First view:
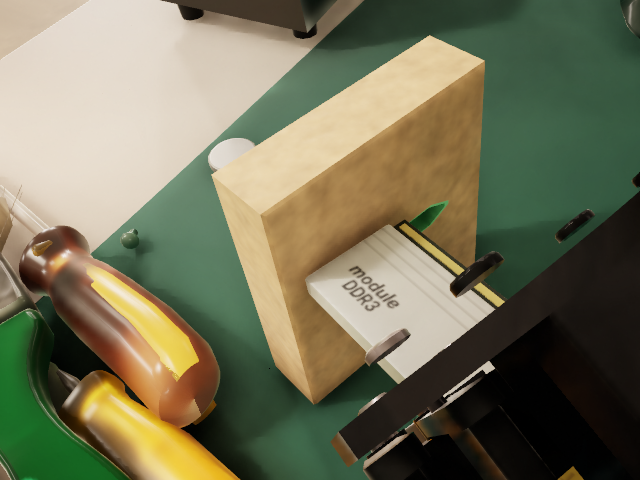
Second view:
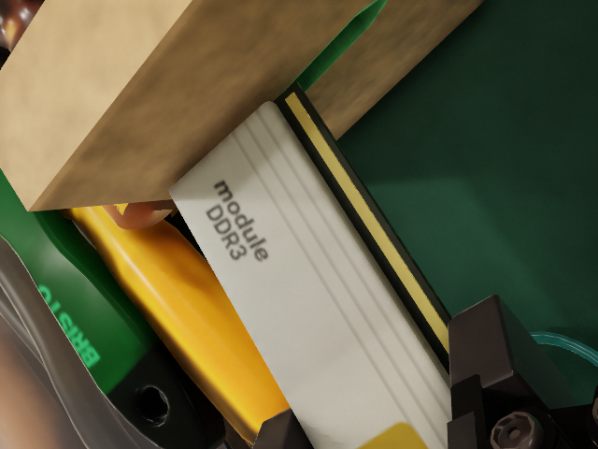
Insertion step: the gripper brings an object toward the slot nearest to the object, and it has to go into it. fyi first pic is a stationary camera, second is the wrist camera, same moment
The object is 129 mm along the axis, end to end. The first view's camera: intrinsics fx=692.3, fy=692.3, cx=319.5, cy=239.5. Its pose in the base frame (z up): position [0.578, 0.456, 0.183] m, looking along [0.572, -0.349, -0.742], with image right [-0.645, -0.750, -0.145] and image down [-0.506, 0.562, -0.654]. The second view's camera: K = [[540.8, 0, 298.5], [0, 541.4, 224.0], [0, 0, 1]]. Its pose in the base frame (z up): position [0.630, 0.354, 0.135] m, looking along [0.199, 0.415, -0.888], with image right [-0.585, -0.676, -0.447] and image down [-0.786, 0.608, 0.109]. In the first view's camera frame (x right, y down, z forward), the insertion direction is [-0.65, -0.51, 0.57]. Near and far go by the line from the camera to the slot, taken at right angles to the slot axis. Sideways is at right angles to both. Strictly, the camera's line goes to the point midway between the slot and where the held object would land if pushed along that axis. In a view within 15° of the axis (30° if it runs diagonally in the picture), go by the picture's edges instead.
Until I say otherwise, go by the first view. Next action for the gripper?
Swing the object's back end 3° up in the image and 4° away from the camera, pivoting on its leading end. Shift the object 10 mm up in the image and 18 mm away from the camera. Then push it straight in.
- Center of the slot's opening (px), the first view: [403, 236]
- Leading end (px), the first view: [356, 252]
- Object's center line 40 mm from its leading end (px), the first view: [474, 356]
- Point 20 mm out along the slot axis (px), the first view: [460, 276]
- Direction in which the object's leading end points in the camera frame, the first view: [-0.58, -0.53, 0.62]
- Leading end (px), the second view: [232, 139]
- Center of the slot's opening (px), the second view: [321, 63]
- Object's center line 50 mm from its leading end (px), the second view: [389, 397]
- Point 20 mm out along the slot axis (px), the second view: [390, 148]
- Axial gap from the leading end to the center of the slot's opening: 2 mm
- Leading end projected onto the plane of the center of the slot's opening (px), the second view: [224, 128]
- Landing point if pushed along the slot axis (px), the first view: [349, 246]
